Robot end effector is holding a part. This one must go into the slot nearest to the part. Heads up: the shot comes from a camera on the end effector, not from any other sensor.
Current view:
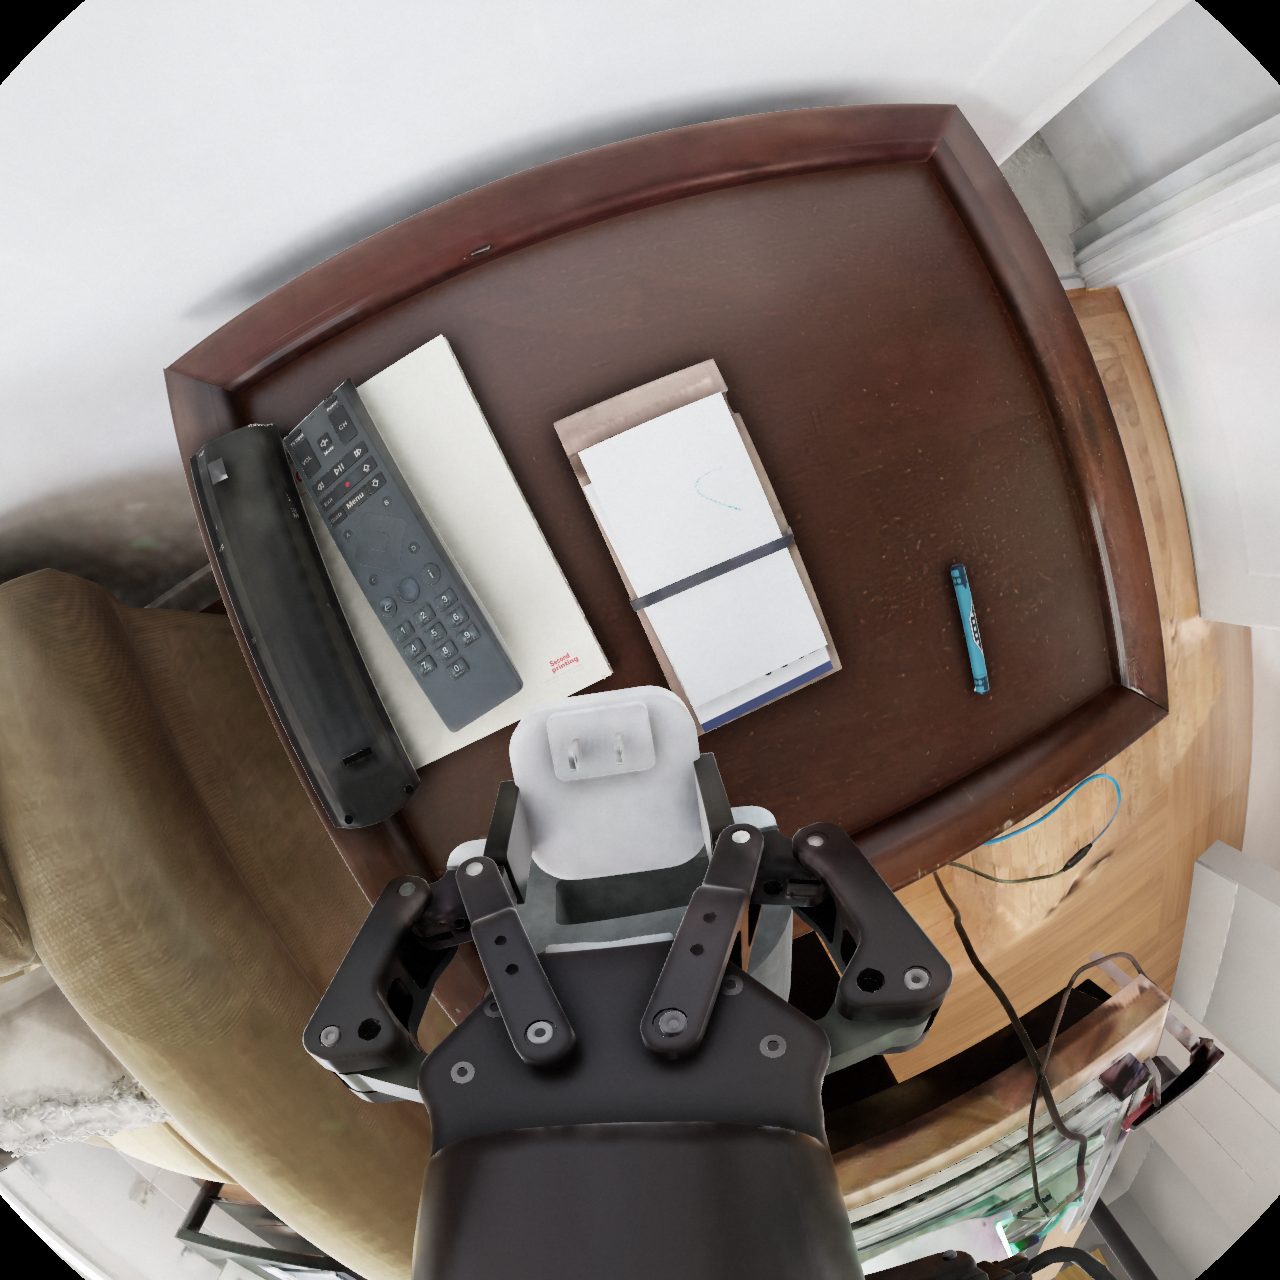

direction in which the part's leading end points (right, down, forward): [0.14, 0.98, 0.13]
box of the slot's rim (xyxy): [554, 853, 733, 926]
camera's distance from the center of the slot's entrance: 21.4 cm
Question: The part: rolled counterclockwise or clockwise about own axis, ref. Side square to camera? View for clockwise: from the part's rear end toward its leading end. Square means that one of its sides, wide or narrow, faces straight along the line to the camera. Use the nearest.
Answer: clockwise
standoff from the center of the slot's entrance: 13.0 mm
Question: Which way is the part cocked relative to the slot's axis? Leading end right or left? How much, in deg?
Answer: left, 3 degrees
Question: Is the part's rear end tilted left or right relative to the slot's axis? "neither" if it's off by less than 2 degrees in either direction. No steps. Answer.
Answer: right
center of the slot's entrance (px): x=640, y=890
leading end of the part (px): x=623, y=861
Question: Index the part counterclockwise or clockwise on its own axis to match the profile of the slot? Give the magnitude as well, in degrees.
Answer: counterclockwise, 2 degrees
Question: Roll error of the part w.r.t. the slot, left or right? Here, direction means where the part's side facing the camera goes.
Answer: left
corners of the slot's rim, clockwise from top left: x=556, y=880, x=720, y=853, x=733, y=897, x=554, y=926
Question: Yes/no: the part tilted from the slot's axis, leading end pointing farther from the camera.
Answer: no
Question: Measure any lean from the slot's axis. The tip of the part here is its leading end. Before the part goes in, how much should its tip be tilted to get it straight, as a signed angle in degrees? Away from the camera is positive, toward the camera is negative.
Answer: +14°
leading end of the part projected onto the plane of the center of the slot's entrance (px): x=629, y=887
